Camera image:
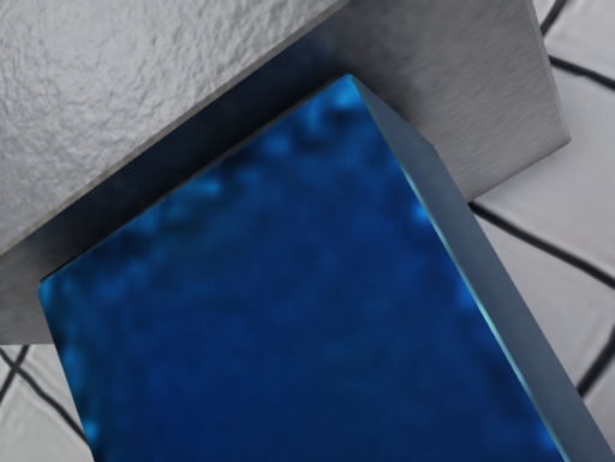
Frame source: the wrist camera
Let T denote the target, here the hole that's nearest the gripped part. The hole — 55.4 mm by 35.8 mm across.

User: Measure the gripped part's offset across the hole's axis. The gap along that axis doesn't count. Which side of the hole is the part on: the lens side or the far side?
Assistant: the lens side

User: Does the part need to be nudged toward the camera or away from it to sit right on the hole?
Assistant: Away from it
